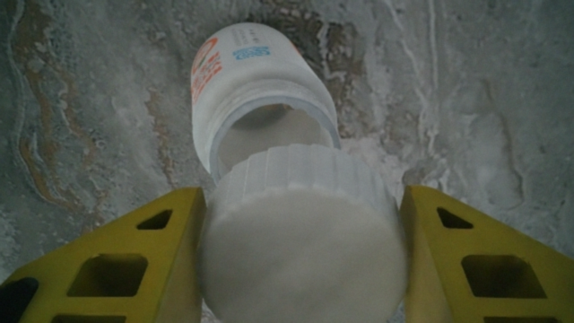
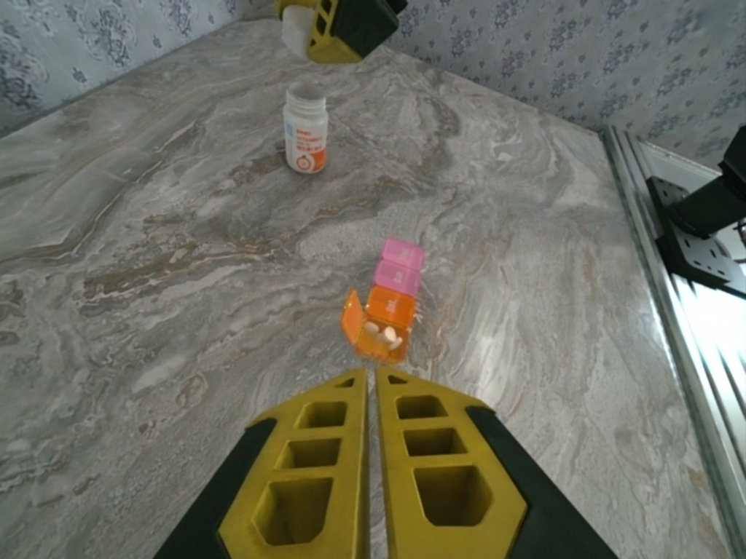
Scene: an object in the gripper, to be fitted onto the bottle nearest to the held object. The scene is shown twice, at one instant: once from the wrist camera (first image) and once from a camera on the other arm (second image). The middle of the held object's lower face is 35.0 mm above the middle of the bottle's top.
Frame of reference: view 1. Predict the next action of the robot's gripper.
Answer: Tilt the object's back end 11° right, pivoting on its leading end. Then slide it straight on.
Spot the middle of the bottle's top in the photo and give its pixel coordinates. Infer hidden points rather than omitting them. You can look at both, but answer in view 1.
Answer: (276, 159)
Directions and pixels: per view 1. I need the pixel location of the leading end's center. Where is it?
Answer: (302, 230)
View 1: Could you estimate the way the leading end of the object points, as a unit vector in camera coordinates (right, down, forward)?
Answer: [0.02, -0.48, 0.88]
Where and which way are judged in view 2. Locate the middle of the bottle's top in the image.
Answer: (306, 90)
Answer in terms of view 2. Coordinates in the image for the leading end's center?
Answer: (307, 44)
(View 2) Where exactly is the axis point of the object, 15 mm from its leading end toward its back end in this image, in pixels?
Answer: (310, 23)
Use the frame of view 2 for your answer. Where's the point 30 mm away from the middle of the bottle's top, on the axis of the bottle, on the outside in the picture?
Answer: (306, 51)
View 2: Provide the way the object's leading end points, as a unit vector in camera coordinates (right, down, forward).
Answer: [-0.38, 0.38, 0.84]
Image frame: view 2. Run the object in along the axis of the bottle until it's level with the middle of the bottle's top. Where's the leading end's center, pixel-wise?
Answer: (307, 90)
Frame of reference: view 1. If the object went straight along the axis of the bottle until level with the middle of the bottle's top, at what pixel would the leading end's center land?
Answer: (277, 162)
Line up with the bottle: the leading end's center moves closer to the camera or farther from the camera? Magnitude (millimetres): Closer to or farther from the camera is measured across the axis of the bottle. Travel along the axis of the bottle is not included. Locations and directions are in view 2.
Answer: closer, 0.7 mm
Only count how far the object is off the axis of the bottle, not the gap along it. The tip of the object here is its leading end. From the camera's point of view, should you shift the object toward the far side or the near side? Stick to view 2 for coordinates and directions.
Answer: The near side
